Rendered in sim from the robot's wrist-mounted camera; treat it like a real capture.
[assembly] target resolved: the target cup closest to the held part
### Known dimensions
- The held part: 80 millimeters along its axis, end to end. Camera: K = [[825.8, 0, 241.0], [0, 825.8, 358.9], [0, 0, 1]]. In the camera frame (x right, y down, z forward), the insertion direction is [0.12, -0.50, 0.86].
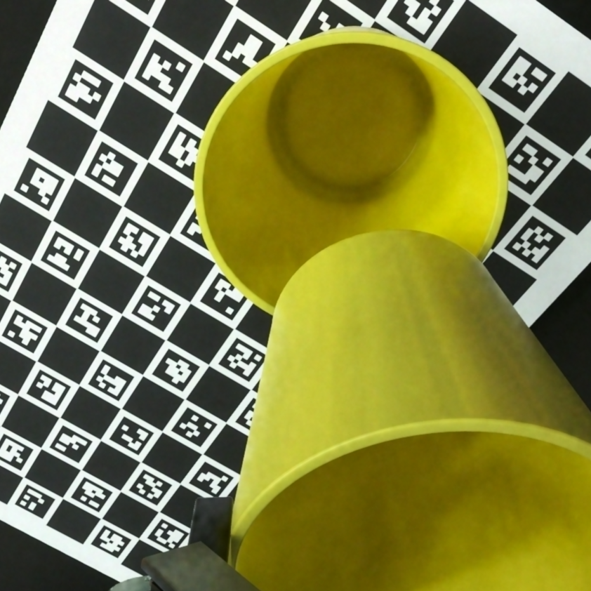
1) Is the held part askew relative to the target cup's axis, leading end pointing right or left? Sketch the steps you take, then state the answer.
Leading end at (384, 325)
50 mm back along its center line: (412, 463)
If it were straight, that would be at (390, 438)
The difference has a component of 22.1 px right
At about 4.91 px/mm, that's 22.1 / 4.91 = 4.5 mm
Its back end leans asin(4.5 / 50) = 5° that way, so its leading end points left
Answer: left

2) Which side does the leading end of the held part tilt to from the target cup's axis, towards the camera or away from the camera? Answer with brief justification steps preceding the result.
If it were straight, the held part would be seen about 28° from end-on
It's seen about 36° from end-on
Its back end leans 36 - 28 = 8° away from the camera, so its leading end points towards the camera
Answer: towards

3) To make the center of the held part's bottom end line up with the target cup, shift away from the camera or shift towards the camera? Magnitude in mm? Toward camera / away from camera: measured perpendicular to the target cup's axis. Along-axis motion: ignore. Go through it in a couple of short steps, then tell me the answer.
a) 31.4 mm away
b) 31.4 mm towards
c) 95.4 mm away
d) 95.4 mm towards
Leading end at (384, 325), target cup at (347, 197)
Gap along the axis ≈ 9.6 mm
Pushed straight in, it lands at (383, 308)
Its miss has a component of 112.8 px away from the camera
Scale that way ≈ 3.59 px/mm
Offset = 112.8 / 3.59 = 31.4 mm
Answer: b

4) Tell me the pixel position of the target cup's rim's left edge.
(203, 203)

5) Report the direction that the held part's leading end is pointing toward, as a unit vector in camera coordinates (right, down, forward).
[0.02, -0.61, 0.79]

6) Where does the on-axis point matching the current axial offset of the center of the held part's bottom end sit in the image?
(346, 210)

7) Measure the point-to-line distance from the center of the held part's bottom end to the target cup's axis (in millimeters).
32.6
